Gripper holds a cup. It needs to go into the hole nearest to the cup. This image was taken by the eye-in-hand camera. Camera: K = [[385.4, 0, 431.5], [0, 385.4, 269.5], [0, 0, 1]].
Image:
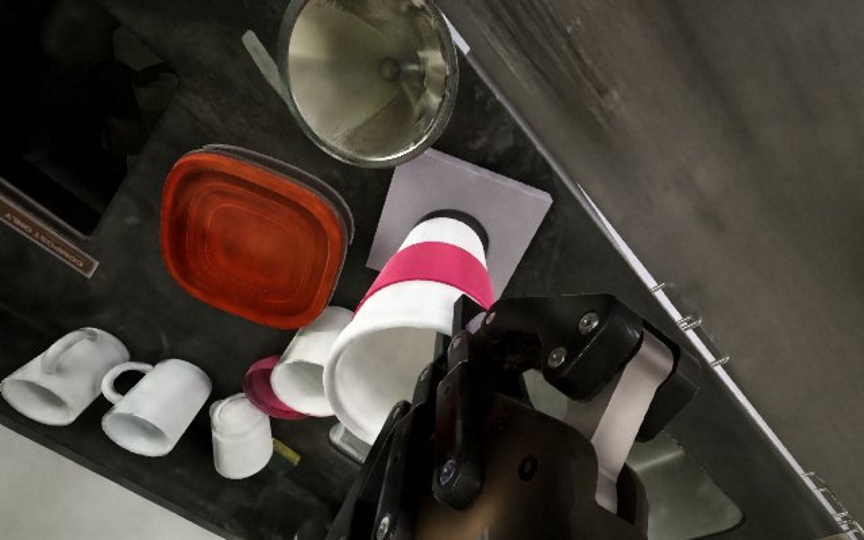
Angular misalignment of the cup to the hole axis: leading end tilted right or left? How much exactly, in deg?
1 deg right

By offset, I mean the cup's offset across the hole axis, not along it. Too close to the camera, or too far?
Too close.

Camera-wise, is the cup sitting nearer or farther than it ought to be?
nearer

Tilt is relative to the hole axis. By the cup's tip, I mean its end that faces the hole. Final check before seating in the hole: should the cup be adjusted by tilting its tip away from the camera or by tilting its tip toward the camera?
It should be adjusted by tilting its tip 4° toward the camera.

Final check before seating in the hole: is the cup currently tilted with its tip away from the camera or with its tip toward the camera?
It is tilted with its tip 4° away from the camera.
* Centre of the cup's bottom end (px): (443, 255)
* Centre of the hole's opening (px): (448, 247)
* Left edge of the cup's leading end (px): (404, 249)
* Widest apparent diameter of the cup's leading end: 80 px
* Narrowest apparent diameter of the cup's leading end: 72 px
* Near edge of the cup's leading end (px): (448, 217)
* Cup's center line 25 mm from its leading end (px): (440, 268)
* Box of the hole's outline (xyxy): [408, 209, 489, 281]
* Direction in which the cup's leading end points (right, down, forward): [0.11, -0.45, 0.88]
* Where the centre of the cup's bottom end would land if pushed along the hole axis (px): (446, 238)
